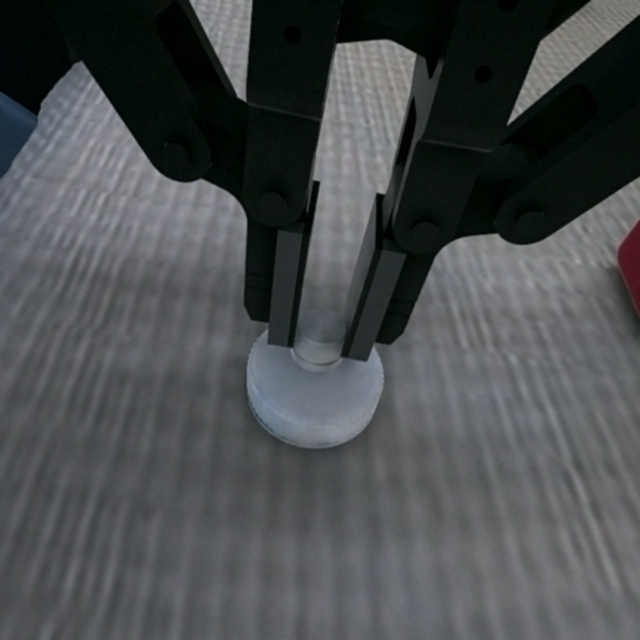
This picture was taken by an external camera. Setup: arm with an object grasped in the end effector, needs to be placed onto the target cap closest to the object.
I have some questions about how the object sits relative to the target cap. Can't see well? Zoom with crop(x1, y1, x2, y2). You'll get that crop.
crop(230, 270, 510, 550)
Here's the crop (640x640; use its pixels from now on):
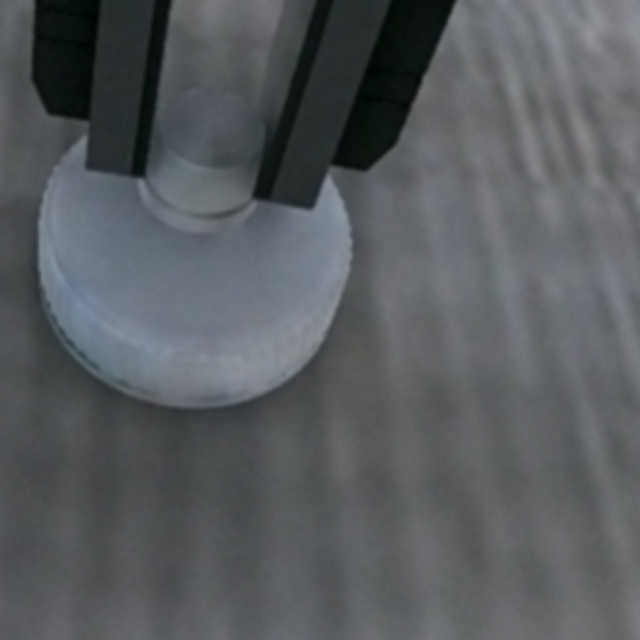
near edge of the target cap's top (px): (173, 349)
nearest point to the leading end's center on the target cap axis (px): (204, 187)
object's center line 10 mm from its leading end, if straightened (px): (209, 131)
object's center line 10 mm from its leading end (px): (210, 129)
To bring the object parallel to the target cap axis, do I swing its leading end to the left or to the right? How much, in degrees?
1° right
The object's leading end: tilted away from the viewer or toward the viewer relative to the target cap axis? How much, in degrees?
2° toward
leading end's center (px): (199, 185)
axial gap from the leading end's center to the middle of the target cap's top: 5.5 mm
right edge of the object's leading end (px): (258, 197)
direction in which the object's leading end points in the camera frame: [-0.13, 0.66, 0.74]
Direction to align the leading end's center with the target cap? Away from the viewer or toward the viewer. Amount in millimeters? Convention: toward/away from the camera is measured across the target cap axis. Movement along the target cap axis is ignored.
0.1 mm toward
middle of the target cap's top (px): (198, 214)
